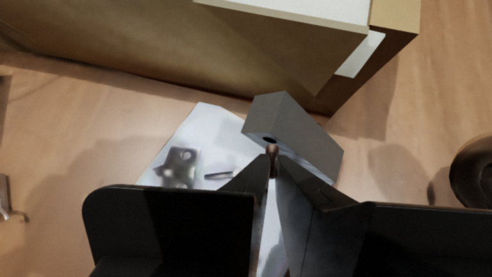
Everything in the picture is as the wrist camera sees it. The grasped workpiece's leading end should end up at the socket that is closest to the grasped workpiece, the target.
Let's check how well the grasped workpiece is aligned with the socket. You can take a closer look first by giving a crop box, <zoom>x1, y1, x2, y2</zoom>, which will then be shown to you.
<zoom>230, 100, 330, 200</zoom>
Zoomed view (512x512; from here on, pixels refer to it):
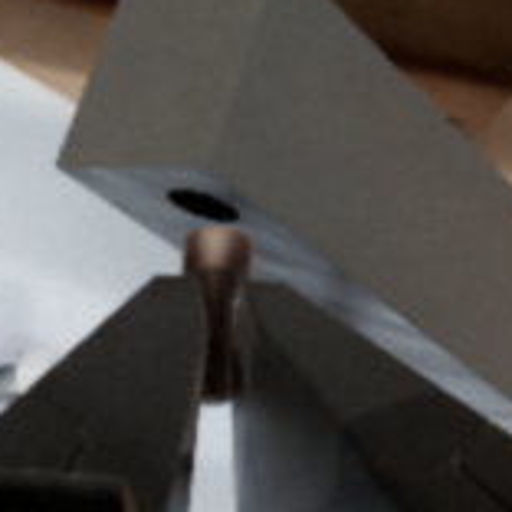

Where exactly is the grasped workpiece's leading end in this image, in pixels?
[217, 237]

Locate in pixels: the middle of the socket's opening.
[203, 206]

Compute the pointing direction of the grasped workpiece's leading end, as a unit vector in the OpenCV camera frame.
[0.09, -0.91, 0.40]

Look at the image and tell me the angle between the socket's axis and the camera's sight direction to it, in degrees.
72 degrees

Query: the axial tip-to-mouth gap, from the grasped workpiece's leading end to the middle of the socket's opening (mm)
2.7 mm

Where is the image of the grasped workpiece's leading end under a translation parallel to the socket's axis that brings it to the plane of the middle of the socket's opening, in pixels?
[226, 212]

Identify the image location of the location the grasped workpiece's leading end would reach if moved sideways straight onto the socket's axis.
[194, 230]

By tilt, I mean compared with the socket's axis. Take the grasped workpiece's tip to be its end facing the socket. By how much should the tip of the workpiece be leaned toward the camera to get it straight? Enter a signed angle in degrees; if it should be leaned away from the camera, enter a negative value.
6°

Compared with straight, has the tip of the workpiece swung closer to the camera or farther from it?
farther

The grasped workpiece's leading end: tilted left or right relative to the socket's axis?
Left

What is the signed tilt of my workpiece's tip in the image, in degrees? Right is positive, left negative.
-15°

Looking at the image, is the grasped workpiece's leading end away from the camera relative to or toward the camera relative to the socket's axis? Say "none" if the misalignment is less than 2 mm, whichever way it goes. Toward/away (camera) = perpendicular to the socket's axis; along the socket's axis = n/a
none
